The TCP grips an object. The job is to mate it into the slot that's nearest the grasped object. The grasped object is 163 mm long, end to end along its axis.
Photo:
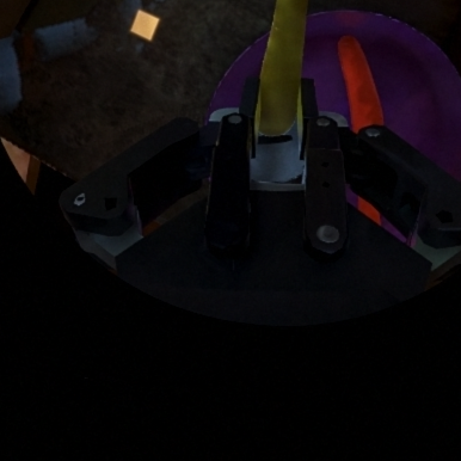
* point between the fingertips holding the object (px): (277, 96)
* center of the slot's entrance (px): (271, 139)

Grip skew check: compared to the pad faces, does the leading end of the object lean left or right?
left

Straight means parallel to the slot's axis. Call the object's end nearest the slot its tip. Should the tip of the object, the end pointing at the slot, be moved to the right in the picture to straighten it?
Yes

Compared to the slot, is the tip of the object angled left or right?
Left.
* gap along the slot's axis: 3.1 mm
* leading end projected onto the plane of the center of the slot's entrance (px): (272, 138)
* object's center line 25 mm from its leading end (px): (275, 102)

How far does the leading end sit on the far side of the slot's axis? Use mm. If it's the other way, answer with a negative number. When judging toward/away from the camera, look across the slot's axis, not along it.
0.3

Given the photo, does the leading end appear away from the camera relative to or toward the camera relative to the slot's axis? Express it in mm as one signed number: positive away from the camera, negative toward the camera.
0.3
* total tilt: 6 deg
